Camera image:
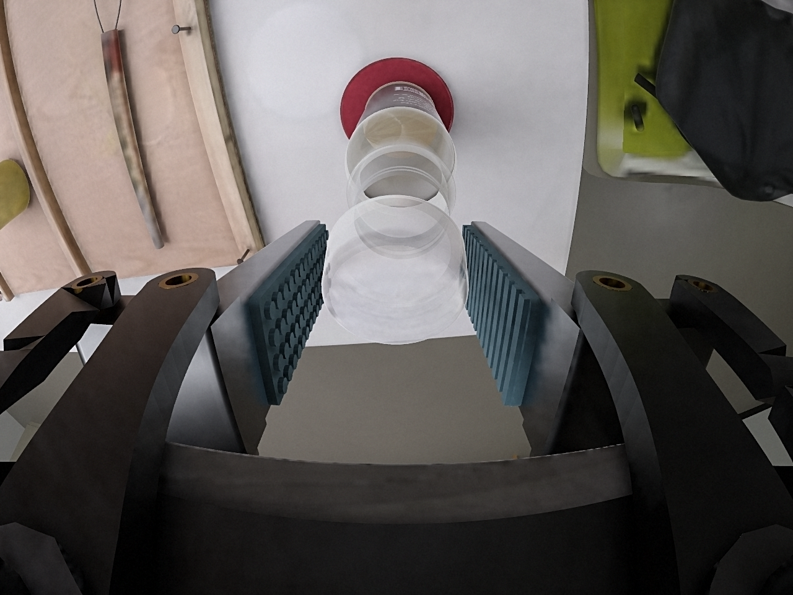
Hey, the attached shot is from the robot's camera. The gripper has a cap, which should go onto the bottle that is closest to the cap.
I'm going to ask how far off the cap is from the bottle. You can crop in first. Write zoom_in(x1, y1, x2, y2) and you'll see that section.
zoom_in(300, 70, 560, 330)
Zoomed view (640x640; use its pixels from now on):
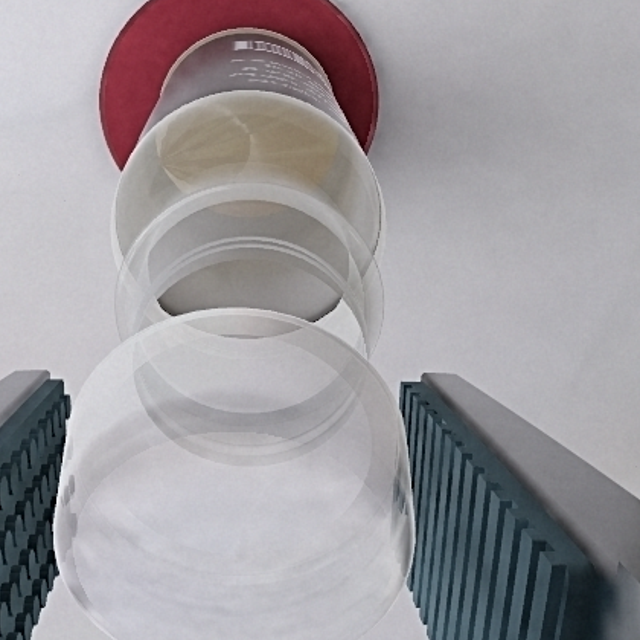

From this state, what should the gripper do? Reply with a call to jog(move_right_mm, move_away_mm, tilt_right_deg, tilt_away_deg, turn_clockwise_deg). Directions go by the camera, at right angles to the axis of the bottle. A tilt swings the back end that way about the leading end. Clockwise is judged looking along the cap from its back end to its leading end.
jog(1.8, -4.5, 0, -3, 0)
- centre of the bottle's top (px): (250, 359)
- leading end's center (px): (236, 454)
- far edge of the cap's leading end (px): (236, 576)
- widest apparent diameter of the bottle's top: 240 px
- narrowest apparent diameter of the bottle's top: 210 px
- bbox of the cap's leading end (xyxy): [68, 302, 404, 576]
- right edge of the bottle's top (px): (371, 360)
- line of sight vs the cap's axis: 36 degrees
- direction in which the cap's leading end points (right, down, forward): [0.01, -0.68, 0.73]
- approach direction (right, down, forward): [0.01, -0.64, 0.77]
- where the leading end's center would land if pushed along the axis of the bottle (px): (237, 387)
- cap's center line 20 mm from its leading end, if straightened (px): (234, 555)
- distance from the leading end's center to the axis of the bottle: 4.8 mm
